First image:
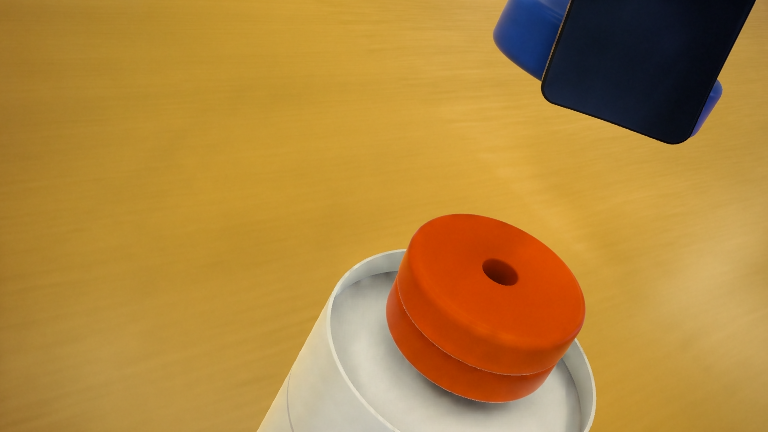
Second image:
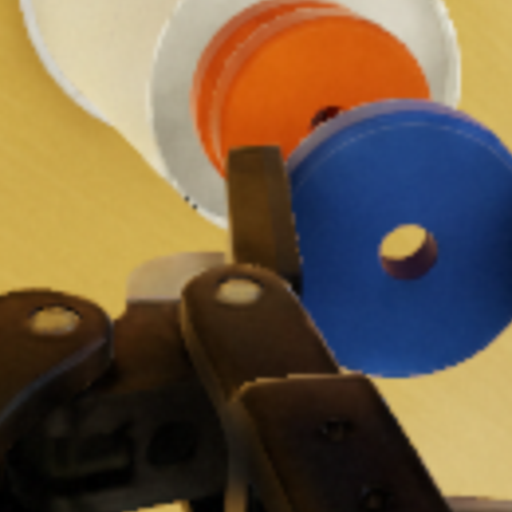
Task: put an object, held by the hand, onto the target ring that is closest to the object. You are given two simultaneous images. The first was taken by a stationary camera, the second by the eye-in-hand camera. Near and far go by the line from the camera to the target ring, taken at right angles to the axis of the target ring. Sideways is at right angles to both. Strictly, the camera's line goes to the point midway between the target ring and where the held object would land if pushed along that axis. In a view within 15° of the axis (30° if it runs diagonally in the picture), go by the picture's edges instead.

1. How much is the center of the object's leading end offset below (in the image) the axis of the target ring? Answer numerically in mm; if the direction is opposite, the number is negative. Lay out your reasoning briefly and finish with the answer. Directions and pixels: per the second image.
Leading end at [396, 228], target ring at [331, 128]
Gap along the axis ≈ 40.3 mm
Pushed straight on, it lands at [312, 136]
Its miss has a component of 7.4 px down in the image
Scale that way ≈ 5.73 px/mm
Offset = 7.4 / 5.73 = 1.3 mm
So: 1.3
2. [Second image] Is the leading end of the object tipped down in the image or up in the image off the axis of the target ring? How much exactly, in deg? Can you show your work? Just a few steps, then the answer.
Leading end at [396, 228]
10 mm back along its center line: [408, 254]
If it were straight, that would be at [422, 257]
The difference has a component of 3.4 px up in the image
At about 7.07 px/mm, that's 3.4 / 7.07 = 0.5 mm
Its tail end leans asin(0.5 / 10) = 3° that way, so its leading end points down in the image
So: 3° down
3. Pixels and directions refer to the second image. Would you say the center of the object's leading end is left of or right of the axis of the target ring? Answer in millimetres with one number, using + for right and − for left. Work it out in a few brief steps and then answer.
Leading end at [396, 228], target ring at [331, 128]
Gap along the axis ≈ 40.3 mm
Pushed straight on, it lands at [312, 136]
Its miss has a component of 18.5 px left
Scale that way ≈ 5.75 px/mm
Offset = 18.5 / 5.75 = 3.2 mm
So: -3.2
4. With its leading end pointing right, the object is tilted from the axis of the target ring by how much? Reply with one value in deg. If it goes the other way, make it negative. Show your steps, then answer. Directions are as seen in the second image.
Leading end at [396, 228]
10 mm back along its center line: [408, 254]
If it were straight, that would be at [422, 257]
The difference has a component of 13.3 px left
At about 7.14 px/mm, that's 13.3 / 7.14 = 1.9 mm
Its tail end leans asin(1.9 / 10) = 11° that way, so its leading end points right
So: 11
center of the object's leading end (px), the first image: [589, 86]
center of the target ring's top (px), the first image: [500, 271]
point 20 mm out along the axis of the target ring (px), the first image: [543, 192]
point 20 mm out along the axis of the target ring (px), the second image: [370, 168]
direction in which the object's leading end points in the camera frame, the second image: [0.01, -0.31, 0.95]
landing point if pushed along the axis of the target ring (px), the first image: [497, 259]
